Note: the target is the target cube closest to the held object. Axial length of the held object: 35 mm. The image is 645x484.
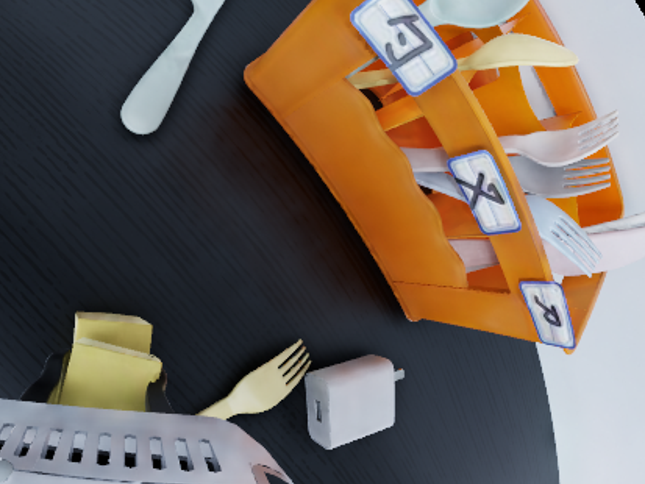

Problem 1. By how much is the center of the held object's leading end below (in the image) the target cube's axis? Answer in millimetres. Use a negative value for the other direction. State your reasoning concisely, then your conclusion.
Leading end at [110, 382], target cube at [111, 358]
Gap along the axis ≈ 4.7 mm
Pushed straight on, it lands at [109, 379]
Its miss has a component of 20.8 px toward the bottom of the picture
Scale that way ≈ 2.15 px/mm
Offset = 20.8 / 2.15 = 9.7 mm
So: 9.7
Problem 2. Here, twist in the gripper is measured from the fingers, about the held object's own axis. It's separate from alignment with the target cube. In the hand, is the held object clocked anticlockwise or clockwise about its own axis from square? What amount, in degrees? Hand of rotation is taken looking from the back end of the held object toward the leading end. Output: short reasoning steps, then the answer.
Across its leading end, its midline runs from [73, 372] to [147, 391]
Square in the fingers, that would run from [72, 378] to [148, 386]
So it's rolled about 9° clockwise
So: clockwise, 9 deg
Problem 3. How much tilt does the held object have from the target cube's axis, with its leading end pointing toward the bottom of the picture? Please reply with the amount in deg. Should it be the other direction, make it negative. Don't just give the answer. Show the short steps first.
Leading end at [110, 382]
30 mm back along its center line: [109, 395]
If it were straight, that would be at [116, 403]
The difference has a component of 7.9 px toward the top of the picture
At about 2.53 px/mm, that's 7.9 / 2.53 = 3.1 mm
Its back end leans asin(3.1 / 30) = 6° that way, so its leading end points toward the bottom of the picture
So: 6
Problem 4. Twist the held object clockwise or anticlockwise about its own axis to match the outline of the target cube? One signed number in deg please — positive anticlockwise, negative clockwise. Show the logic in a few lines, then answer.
Across its leading end, its midline runs from [73, 372] to [147, 391]
Matched to the target cube, that would run from [72, 378] to [148, 386]
So it's rolled about 8° clockwise
So: 8
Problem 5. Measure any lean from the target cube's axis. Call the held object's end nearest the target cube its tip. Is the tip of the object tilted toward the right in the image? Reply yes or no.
yes
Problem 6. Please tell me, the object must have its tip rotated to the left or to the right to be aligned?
To the left.
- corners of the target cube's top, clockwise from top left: [77, 317], [153, 325], [144, 398], [70, 391]
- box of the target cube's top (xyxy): [70, 317, 153, 398]
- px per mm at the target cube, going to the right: 2.2
